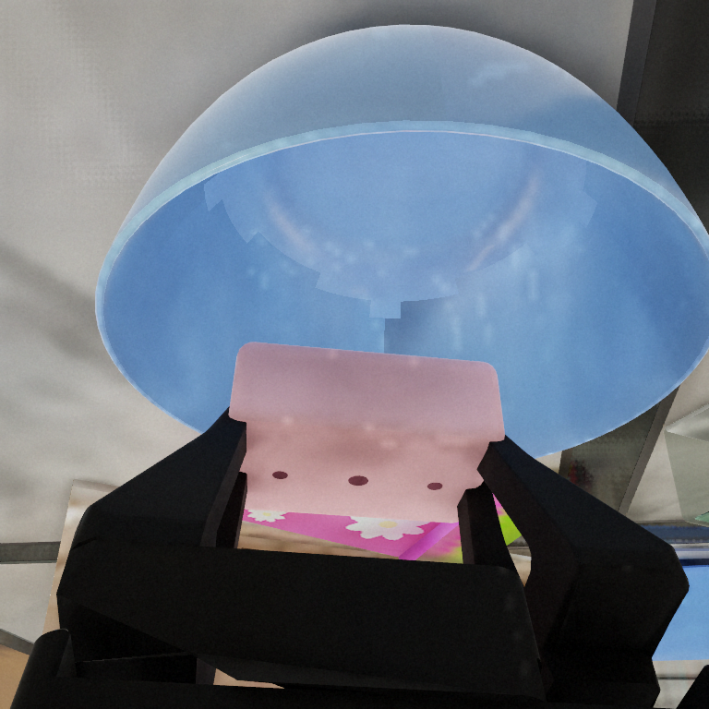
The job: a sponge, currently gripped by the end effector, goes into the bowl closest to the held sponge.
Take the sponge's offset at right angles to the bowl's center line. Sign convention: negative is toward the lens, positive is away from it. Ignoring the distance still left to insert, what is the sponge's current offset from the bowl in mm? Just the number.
14.1

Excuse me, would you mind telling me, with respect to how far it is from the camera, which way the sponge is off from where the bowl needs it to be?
Too far from the camera

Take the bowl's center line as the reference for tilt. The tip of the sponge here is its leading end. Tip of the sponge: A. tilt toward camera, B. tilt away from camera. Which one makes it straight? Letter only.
A

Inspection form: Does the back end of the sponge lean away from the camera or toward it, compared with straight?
The back end leans 6° toward the camera.

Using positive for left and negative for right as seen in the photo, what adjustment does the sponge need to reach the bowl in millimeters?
-11.1 mm
